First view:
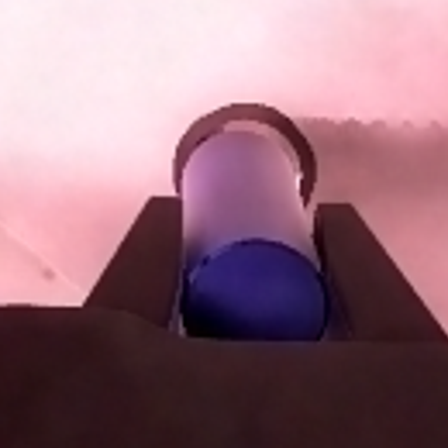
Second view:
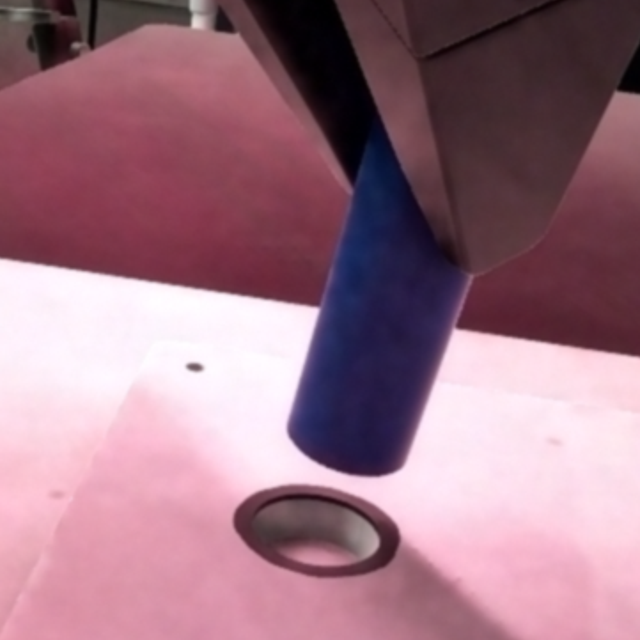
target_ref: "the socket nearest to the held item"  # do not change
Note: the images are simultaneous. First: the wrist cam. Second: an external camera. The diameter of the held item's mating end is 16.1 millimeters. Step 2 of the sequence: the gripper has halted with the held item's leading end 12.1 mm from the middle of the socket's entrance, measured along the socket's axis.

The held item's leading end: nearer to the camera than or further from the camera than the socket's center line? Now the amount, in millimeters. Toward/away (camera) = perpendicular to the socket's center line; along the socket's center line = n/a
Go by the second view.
further, 2 mm
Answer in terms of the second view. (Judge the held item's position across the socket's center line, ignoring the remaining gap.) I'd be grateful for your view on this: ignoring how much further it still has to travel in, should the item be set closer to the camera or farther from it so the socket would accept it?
closer
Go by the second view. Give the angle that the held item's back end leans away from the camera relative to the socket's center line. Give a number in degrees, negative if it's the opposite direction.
-1
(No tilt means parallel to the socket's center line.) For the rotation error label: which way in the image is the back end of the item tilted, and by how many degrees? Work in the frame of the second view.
Right, 7°
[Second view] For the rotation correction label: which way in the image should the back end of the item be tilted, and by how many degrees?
Left, 7°
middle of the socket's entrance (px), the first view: (244, 173)
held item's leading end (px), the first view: (238, 183)
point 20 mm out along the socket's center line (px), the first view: (235, 221)
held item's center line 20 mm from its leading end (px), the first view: (243, 226)
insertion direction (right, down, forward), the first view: [0.07, -0.16, 0.98]
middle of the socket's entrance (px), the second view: (316, 528)
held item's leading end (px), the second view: (346, 443)
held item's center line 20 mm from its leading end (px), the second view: (391, 303)
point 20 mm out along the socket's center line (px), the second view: (340, 392)
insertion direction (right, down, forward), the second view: [-0.12, 0.88, 0.46]
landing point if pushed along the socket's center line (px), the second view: (331, 522)
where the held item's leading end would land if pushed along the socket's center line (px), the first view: (243, 157)
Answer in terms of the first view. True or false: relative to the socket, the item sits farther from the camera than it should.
False
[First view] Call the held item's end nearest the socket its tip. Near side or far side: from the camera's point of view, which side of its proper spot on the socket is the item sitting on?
Near side
